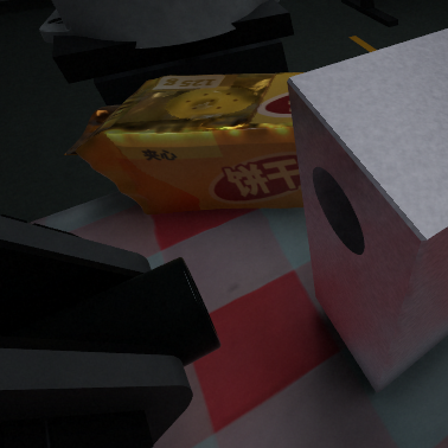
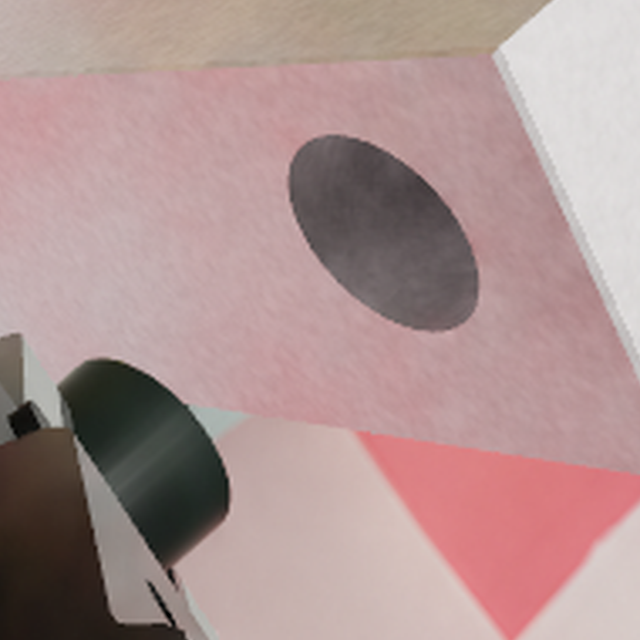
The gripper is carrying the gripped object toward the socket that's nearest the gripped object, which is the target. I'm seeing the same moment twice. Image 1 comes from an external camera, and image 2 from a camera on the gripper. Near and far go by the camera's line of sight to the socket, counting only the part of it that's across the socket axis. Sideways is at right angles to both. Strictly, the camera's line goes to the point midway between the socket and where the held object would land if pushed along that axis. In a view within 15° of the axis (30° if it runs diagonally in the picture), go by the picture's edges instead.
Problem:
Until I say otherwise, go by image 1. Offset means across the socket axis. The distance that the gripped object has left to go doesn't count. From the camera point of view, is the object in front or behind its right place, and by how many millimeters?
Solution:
Behind, 1.4 mm
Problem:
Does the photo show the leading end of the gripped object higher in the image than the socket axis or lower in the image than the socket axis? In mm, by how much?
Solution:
lower, 2.7 mm
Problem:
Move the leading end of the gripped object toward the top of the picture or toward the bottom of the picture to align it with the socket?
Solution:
up
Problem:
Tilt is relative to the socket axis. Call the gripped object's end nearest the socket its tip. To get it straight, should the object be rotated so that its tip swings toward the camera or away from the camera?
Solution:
Toward the camera
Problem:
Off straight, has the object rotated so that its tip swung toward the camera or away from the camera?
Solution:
Away from the camera
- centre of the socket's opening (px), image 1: (337, 211)
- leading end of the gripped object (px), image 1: (202, 300)
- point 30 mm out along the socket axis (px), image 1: (168, 299)
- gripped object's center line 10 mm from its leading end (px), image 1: (131, 336)
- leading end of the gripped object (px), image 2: (150, 443)
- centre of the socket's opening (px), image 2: (380, 234)
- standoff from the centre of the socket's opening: 26.3 mm
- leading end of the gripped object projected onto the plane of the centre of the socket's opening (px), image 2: (366, 250)
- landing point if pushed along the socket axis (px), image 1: (341, 224)
